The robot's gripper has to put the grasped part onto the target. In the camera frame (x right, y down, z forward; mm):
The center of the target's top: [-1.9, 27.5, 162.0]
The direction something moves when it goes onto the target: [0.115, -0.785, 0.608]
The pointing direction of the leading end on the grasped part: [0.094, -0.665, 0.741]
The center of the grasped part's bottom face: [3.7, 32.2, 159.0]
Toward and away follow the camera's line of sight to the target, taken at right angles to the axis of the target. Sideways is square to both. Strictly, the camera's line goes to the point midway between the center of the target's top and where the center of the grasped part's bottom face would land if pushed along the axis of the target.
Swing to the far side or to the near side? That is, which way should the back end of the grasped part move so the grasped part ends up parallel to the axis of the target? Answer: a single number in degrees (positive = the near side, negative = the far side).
-10
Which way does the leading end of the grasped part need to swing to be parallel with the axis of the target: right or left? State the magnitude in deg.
1° right
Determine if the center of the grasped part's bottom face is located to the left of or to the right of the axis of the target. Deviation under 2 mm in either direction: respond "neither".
Right
